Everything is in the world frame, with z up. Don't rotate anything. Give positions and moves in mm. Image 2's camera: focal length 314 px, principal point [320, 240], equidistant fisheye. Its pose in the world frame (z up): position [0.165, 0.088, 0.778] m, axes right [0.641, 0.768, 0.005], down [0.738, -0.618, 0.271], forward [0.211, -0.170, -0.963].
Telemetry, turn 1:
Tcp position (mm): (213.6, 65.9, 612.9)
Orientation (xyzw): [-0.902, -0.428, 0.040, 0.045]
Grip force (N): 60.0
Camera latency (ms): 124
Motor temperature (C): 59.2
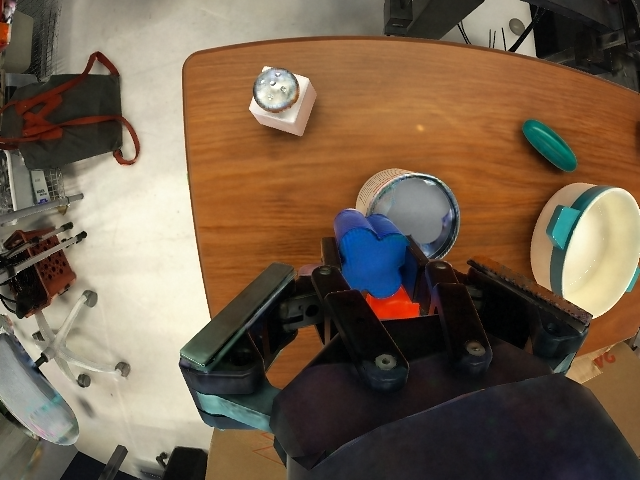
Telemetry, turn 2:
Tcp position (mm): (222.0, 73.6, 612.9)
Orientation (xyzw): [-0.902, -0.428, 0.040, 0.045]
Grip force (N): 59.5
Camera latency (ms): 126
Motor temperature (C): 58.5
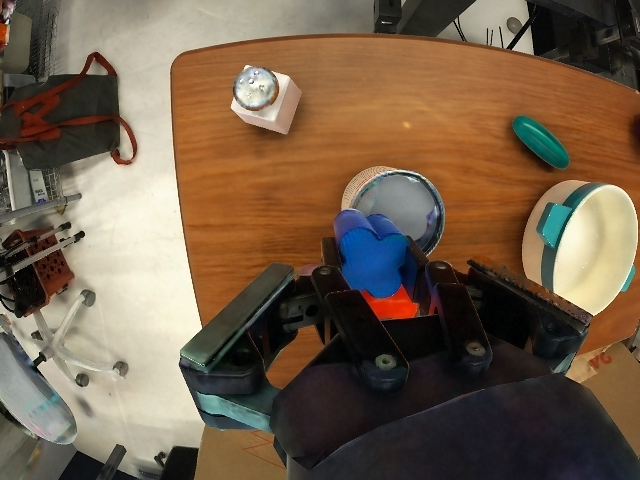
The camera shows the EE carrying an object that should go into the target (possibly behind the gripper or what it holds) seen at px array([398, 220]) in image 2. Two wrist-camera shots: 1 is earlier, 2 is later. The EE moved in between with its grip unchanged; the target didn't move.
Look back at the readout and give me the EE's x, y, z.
(222.0, 73.6, 612.9)
